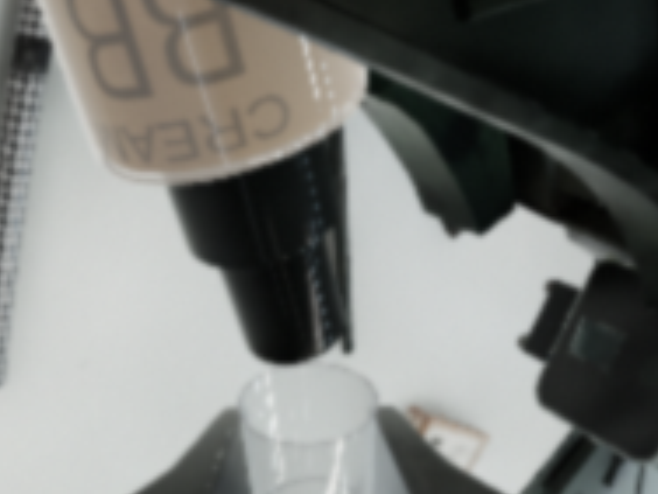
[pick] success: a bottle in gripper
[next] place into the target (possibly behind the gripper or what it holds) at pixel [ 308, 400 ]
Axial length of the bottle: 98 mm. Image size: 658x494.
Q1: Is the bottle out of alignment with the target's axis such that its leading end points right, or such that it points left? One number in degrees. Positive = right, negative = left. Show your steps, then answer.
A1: Leading end at (296, 333)
50 mm back along its center line: (205, 29)
If it were straight, that would be at (281, 7)
The difference has a component of 74.3 px left
At about 7.72 px/mm, that's 74.3 / 7.72 = 9.6 mm
Its rear end leans asin(9.6 / 50) = 11° that way, so its leading end points right
=> 11
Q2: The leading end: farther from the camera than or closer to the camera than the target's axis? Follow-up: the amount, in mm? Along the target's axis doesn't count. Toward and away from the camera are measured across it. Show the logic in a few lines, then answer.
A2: Leading end at (296, 333), target at (308, 400)
Gap along the axis ≈ 11.0 mm
Pushed straight in, it lands at (299, 390)
Its miss has a component of 10.3 px farther from the camera
Scale that way ≈ 3.61 px/mm
Offset = 10.3 / 3.61 = 2.9 mm
=> Farther, 2.9 mm
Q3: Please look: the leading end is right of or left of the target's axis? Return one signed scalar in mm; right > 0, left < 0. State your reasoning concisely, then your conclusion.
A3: Leading end at (296, 333), target at (308, 400)
Gap along the axis ≈ 11.0 mm
Pushed straight in, it lands at (299, 390)
Its miss has a component of 7.7 px left
Scale that way ≈ 6.19 px/mm
Offset = 7.7 / 6.19 = 1.2 mm
=> -1.2
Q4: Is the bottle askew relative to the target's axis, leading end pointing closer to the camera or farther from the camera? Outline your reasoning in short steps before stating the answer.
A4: If it were straight, the bottle would be seen about 59° from end-on
It's seen about 52° from end-on
Its rear end leans 59 - 52 = 7° closer to the camera, so its leading end points farther from the camera
=> Farther
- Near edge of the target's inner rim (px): (310, 443)
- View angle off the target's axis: 54 degrees
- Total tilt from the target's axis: 14 degrees
